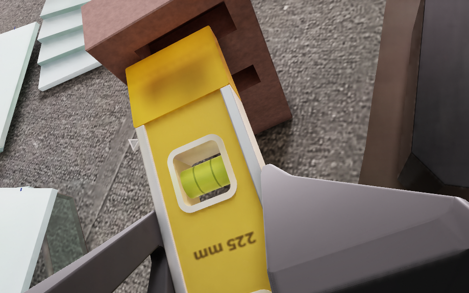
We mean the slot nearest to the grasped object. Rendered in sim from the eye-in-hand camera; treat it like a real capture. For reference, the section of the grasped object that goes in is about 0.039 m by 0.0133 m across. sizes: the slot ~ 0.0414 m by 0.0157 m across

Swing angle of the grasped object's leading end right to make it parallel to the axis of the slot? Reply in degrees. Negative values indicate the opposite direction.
1

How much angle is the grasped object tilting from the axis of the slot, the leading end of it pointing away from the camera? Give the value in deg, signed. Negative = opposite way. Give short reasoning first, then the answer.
If it were straight, the grasped object would be seen about 43° from end-on
It's seen about 51° from end-on
Its back end leans 51 - 43 = 8° away from the camera, so its leading end points toward the camera
=> -8

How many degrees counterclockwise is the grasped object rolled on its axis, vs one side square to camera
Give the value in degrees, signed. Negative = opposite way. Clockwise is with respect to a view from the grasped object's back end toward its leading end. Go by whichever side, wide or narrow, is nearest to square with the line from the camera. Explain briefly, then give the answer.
Across its leading end, its midline runs from (130, 72) to (212, 30)
Square to the camera, that would run from (123, 65) to (215, 39)
So it's rolled about 17° counterclockwise
=> 17

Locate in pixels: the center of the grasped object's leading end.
(170, 52)

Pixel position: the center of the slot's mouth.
(186, 40)

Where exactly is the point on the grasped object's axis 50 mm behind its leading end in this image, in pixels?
(204, 162)

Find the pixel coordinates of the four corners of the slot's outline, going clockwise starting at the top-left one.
(134, 51), (223, 0), (237, 29), (155, 73)

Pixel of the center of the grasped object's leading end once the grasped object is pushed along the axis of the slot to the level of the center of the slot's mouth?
(168, 45)

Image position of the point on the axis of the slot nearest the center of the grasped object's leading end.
(188, 47)

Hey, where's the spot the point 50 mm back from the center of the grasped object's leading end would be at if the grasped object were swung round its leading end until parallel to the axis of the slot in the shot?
(198, 155)

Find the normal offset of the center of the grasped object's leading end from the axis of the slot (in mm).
8.0 mm
